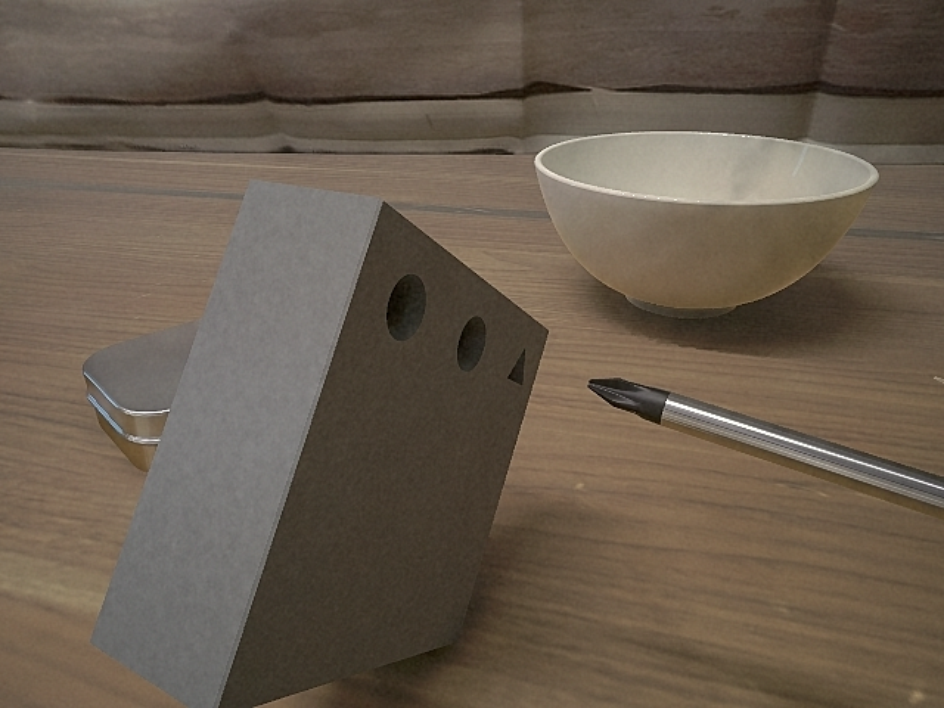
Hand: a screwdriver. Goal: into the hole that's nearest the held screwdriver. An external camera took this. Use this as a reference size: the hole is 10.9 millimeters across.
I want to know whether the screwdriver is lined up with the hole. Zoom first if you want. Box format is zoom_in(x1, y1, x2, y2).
zoom_in(380, 220, 700, 540)
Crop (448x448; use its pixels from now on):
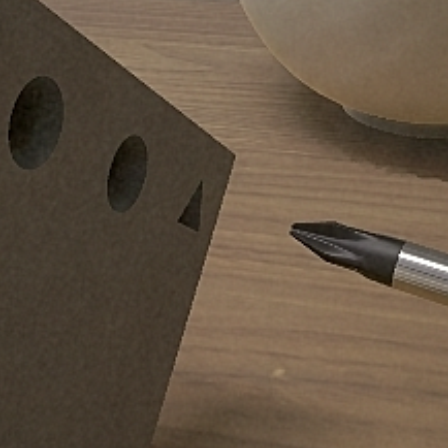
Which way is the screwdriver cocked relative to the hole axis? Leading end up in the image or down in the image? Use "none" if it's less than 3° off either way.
Up
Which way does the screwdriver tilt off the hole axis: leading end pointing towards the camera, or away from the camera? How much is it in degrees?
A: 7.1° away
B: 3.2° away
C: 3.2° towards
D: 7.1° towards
C
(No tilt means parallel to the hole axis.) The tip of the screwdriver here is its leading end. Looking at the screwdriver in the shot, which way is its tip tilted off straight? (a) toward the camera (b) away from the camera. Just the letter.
a
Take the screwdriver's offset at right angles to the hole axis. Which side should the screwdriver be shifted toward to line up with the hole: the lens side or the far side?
the lens side
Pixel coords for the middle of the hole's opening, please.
[127, 174]
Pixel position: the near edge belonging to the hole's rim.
[109, 169]
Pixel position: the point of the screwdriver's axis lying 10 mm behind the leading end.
[368, 254]
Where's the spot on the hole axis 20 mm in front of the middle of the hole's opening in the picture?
[263, 207]
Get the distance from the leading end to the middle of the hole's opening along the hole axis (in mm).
24
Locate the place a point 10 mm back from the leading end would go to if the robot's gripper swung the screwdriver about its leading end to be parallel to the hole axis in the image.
[368, 248]
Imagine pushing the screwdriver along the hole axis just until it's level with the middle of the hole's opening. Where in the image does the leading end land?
[128, 188]
